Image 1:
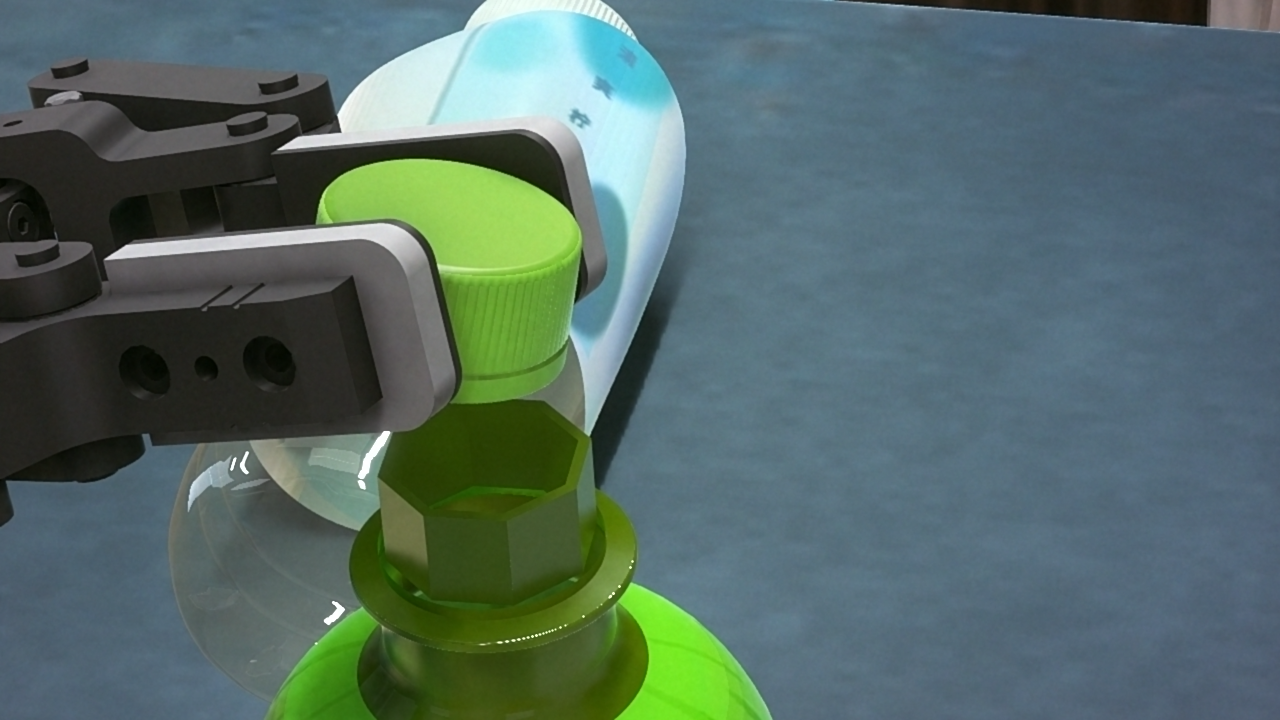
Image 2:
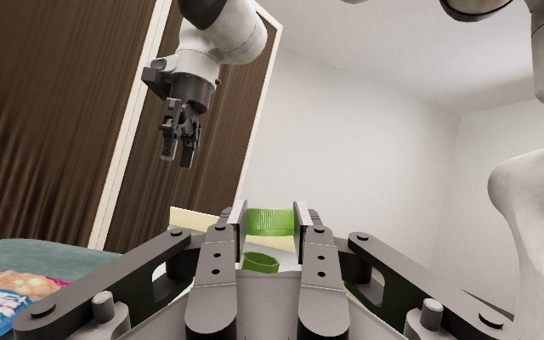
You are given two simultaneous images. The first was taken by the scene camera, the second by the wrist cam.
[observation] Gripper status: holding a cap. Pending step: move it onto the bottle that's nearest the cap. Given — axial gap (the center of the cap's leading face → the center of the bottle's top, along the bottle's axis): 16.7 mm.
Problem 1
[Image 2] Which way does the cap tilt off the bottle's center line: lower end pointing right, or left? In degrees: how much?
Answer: 13° right
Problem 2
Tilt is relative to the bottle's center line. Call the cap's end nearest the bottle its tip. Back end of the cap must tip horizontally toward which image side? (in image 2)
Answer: Right
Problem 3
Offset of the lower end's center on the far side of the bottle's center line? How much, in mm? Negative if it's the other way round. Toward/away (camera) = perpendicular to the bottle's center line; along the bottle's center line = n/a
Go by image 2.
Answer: -4.2
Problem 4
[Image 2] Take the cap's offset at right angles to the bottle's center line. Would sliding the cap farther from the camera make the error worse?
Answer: No
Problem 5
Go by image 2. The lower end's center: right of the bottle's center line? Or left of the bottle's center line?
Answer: right
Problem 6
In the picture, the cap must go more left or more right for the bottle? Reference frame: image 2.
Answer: More left
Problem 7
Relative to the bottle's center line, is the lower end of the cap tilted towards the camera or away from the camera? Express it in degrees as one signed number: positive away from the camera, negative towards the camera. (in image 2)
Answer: -7
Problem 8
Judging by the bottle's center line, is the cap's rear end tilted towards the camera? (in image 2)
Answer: no
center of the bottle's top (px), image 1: (484, 457)
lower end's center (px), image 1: (432, 339)
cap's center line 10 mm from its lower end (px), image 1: (445, 260)
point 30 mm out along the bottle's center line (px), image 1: (464, 239)
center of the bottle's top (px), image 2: (260, 258)
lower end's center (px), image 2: (269, 234)
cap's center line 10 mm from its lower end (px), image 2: (270, 217)
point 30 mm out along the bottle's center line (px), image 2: (272, 211)
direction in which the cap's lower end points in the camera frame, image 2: [-0.02, 0.98, -0.18]
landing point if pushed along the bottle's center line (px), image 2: (263, 261)
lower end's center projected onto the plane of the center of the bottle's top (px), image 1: (443, 458)
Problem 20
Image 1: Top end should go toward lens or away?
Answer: toward
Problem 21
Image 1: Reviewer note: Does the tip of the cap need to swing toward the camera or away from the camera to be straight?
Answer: The tip needs to swing 7° away from the camera.
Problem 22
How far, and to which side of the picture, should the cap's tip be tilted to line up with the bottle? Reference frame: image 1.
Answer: 13° to the right
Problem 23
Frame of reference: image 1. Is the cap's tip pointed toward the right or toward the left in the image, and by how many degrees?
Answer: Toward the left, 13°
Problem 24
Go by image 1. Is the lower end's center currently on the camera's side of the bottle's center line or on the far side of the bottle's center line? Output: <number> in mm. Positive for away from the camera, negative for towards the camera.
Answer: +0.6
